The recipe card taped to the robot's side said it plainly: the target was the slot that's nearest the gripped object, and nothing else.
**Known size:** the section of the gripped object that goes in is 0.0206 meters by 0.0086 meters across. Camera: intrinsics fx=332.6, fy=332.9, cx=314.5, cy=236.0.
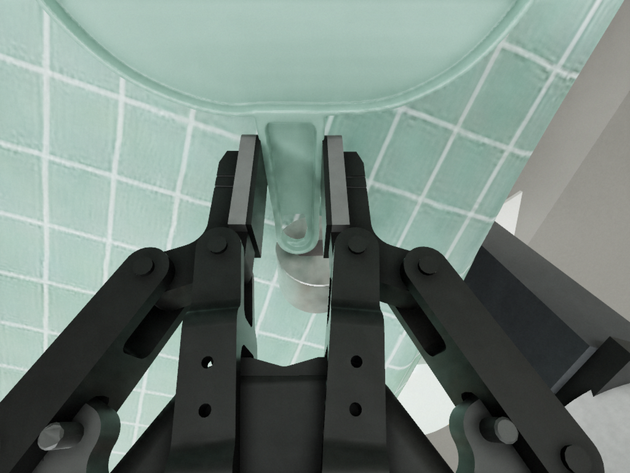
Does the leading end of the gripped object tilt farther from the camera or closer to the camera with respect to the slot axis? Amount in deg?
1° farther
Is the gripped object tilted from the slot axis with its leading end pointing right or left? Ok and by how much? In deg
2° right
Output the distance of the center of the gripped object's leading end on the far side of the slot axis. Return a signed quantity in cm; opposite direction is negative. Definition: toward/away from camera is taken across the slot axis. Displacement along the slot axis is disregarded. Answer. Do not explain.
-0.1
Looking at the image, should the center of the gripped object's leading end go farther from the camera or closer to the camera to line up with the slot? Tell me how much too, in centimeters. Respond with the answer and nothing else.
0.1 cm farther
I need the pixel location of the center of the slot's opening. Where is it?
(318, 247)
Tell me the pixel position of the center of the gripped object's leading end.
(297, 248)
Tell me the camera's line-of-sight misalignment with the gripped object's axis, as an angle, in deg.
34
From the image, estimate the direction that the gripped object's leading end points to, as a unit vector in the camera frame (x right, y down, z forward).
[-0.01, 0.58, 0.81]
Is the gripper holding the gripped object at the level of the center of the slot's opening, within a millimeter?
yes
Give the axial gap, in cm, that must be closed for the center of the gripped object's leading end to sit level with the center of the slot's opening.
0.1 cm
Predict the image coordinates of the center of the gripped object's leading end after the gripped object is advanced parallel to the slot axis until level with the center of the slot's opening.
(297, 248)
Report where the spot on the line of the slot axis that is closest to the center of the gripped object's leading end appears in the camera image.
(318, 247)
